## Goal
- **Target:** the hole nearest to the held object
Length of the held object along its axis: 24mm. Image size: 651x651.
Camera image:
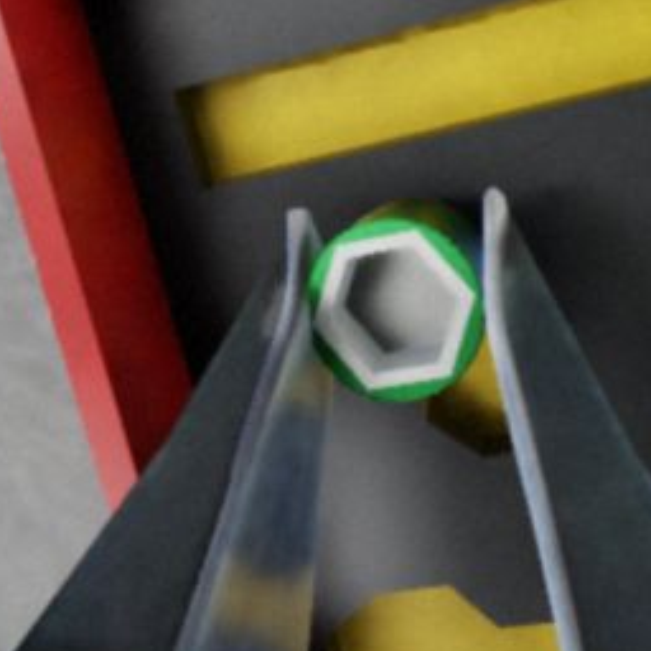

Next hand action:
Swing the held object's tail end 3° right and 9° to the far side, pivoting on its leading end. Move the held object 13.1 mm right and 15.4 mm to the far side. Then slide it straight in.
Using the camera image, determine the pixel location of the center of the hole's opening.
(494,376)
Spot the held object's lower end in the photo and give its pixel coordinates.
(417,273)
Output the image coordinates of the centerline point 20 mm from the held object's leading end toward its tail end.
(397,302)
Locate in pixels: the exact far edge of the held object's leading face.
(407,348)
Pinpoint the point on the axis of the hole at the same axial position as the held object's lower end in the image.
(494,388)
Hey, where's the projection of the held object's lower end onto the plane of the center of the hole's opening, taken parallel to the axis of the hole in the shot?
(419,265)
